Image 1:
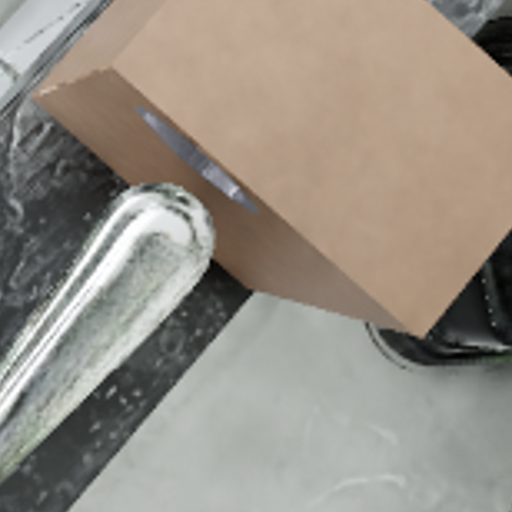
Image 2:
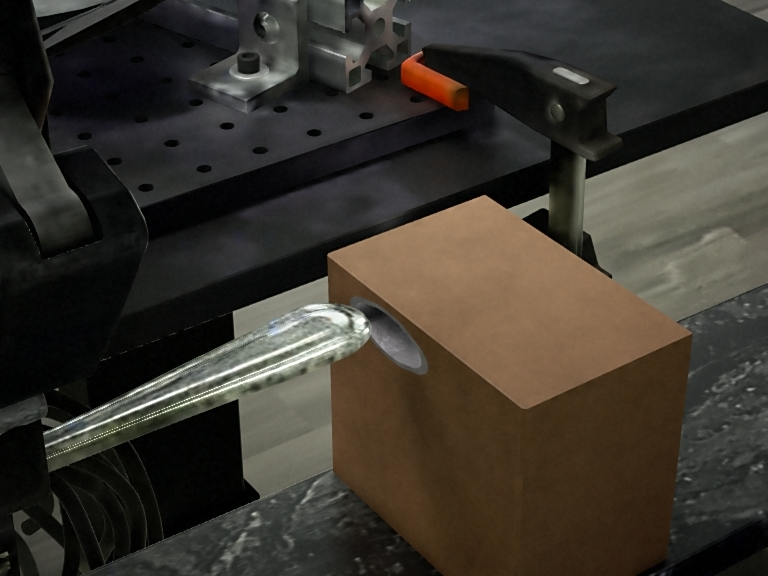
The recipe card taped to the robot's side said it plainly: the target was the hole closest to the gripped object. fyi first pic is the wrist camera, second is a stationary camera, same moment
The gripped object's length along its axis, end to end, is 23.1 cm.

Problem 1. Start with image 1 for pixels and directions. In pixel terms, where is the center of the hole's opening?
(196, 159)

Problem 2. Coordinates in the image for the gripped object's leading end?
(194, 197)

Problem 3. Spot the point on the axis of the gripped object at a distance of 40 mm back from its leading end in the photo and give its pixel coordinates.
(57, 357)

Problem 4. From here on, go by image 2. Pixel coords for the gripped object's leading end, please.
(362, 315)

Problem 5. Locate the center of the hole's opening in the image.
(387, 334)

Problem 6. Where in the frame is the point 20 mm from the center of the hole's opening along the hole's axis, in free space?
(320, 362)

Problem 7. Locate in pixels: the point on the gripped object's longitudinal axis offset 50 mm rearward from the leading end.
(181, 392)

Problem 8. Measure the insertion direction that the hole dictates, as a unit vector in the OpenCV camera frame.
[0.82, -0.32, 0.48]

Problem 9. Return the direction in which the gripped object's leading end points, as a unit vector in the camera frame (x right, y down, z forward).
[0.82, -0.34, 0.47]

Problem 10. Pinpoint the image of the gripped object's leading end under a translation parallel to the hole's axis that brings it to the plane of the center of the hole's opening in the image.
(391, 303)

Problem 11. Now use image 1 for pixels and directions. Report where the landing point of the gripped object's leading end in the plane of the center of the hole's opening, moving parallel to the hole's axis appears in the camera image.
(223, 164)

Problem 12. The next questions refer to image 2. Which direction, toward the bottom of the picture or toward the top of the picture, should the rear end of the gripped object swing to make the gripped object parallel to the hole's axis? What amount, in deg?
up, 1°

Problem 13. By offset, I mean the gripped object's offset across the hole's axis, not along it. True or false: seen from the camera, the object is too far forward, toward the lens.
True

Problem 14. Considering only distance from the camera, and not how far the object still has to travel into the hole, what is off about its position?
It is too close to the camera

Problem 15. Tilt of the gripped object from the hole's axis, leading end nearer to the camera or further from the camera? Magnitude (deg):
nearer, 1°

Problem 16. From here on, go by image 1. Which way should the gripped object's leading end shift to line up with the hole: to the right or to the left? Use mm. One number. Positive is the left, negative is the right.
+4.4

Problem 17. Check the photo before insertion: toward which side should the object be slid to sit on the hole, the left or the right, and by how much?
The left, 4.4 mm
